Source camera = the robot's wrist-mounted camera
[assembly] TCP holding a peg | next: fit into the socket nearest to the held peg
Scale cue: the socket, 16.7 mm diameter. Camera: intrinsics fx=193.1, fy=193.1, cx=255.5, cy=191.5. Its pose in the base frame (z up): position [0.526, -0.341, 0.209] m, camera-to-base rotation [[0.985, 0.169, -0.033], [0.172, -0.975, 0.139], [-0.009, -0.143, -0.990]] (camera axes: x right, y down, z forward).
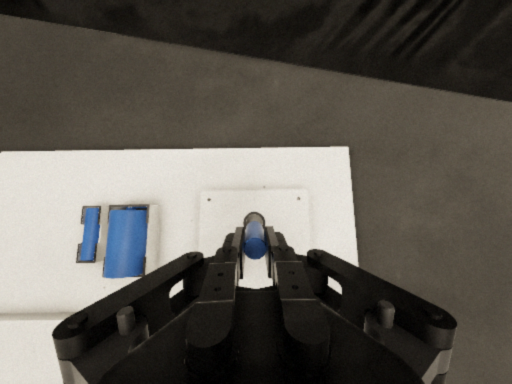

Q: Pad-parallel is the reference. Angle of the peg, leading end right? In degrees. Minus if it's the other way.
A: 0

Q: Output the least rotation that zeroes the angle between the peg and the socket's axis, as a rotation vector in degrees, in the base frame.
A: [-13, -4, 0]

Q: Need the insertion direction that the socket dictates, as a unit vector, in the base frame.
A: [0.00, 0.00, -1.00]

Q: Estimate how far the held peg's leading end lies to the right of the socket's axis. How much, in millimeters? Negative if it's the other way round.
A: 0

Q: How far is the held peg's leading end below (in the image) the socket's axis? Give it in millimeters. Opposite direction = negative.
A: +6

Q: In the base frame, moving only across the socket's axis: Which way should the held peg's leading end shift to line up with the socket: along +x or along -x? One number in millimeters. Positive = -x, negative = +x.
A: +1

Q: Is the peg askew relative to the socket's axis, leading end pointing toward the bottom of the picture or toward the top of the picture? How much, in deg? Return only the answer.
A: Up, 14°

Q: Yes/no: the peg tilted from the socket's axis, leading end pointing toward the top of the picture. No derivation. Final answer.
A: Yes

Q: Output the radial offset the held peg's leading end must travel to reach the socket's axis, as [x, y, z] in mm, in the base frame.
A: [-1.2, 5.6, 0.0]

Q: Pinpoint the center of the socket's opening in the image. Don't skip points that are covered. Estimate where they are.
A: (254, 222)

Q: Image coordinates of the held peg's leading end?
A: (254, 228)

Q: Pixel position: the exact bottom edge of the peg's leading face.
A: (254, 237)

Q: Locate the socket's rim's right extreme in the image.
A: (262, 222)

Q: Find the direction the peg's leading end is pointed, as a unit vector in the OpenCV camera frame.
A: [-0.01, -0.09, 1.00]

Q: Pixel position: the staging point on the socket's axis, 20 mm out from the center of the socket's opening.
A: (253, 223)

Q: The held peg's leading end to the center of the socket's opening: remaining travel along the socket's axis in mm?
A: Can't tell exactly from nearly end-on: about 0 to 12 mm. A look from the side would help.

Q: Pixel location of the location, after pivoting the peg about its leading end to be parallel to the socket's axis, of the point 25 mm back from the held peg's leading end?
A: (253, 230)

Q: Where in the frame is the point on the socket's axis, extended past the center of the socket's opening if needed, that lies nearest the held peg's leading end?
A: (254, 222)

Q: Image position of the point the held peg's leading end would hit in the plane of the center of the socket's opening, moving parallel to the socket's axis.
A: (254, 228)
